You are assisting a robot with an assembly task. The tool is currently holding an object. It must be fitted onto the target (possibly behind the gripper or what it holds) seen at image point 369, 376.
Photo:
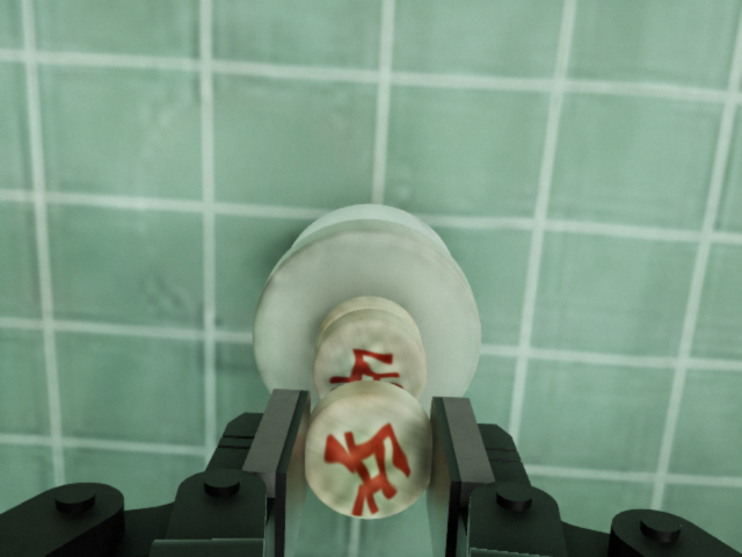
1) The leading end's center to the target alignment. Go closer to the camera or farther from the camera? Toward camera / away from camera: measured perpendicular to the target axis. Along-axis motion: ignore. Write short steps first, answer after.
Leading end at [369, 437], target at [369, 376]
Gap along the axis ≈ 19.1 mm
Pushed straight on, it lands at [370, 395]
Its miss has a component of 18.9 px farther from the camera
Scale that way ≈ 4.23 px/mm
Offset = 18.9 / 4.23 = 4.5 mm
So: closer
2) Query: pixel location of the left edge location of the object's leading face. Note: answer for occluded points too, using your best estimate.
[305, 435]
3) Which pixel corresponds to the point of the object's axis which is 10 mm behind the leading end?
[368, 461]
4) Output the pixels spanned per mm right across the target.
4.6
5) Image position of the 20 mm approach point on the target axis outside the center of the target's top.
[367, 418]
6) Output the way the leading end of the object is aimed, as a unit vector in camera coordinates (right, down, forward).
[0.01, -0.24, 0.97]
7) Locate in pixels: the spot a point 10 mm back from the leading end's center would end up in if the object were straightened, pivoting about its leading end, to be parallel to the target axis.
[368, 463]
